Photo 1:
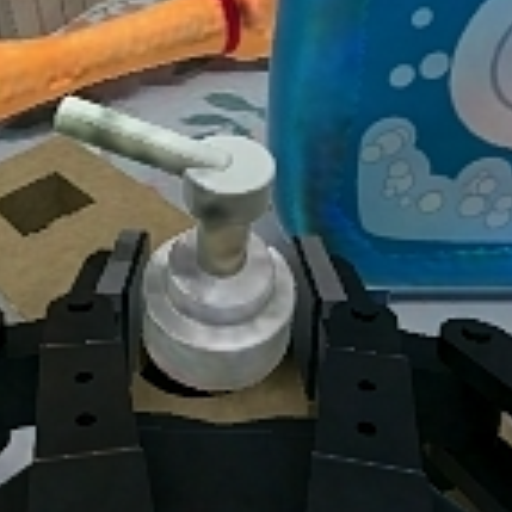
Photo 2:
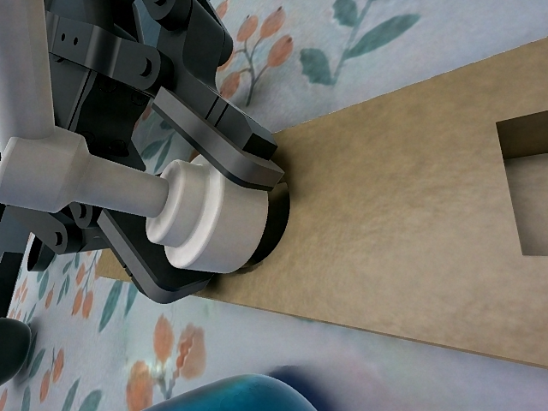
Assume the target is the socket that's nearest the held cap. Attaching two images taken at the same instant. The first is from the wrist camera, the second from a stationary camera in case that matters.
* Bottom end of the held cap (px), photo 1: (215, 324)
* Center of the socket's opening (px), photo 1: (202, 334)
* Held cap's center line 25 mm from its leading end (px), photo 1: (221, 257)
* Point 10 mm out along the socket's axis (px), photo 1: (199, 305)
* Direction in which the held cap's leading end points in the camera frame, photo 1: [-0.04, 0.78, 0.63]
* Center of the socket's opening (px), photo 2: (245, 213)
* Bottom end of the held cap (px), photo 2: (233, 218)
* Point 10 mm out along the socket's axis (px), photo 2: (223, 205)
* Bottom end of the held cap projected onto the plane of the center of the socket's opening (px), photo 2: (240, 220)
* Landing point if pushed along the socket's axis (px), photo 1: (216, 333)
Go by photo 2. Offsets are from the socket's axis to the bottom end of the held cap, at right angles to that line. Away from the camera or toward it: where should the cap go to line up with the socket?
Toward it
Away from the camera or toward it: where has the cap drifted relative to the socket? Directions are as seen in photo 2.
Away from it
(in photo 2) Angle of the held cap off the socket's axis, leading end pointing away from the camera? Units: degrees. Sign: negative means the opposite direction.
-9
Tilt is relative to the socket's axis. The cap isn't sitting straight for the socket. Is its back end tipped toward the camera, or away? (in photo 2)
Away
